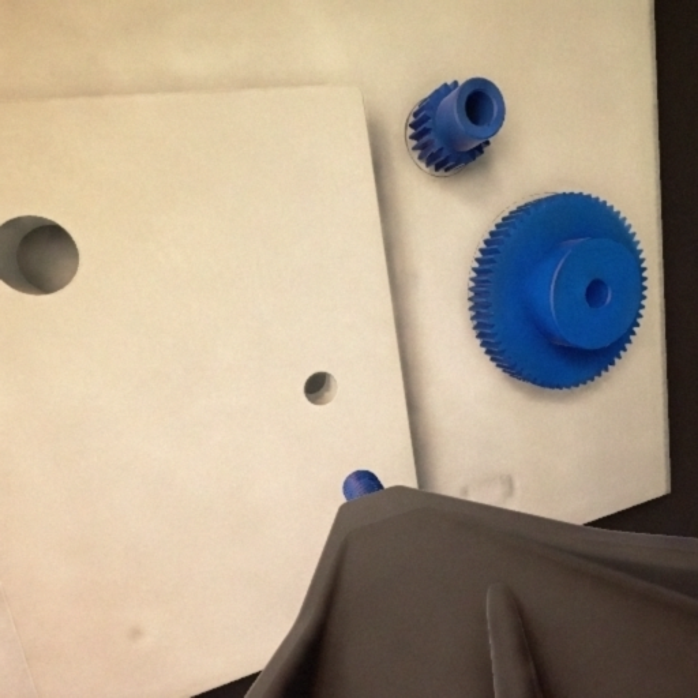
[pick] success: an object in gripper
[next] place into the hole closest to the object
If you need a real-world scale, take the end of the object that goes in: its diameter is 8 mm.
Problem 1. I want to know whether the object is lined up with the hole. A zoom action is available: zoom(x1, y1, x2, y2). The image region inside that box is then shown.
zoom(220, 330, 420, 530)
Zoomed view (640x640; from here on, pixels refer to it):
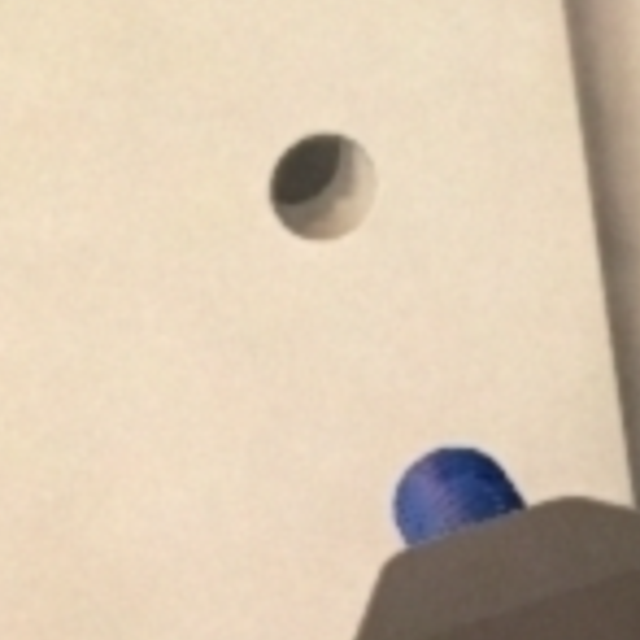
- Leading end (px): (450, 498)
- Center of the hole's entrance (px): (325, 187)
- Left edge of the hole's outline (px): (271, 191)
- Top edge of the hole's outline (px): (324, 134)
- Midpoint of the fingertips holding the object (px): (540, 625)
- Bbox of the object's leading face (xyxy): [393, 442, 507, 553]
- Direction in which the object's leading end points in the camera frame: [-0.24, -0.15, 0.96]
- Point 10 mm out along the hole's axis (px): (354, 216)
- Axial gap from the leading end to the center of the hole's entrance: 26.4 mm
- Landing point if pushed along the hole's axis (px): (355, 367)
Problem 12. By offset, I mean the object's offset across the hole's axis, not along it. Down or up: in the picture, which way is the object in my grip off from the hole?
down
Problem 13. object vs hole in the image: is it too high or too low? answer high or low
low
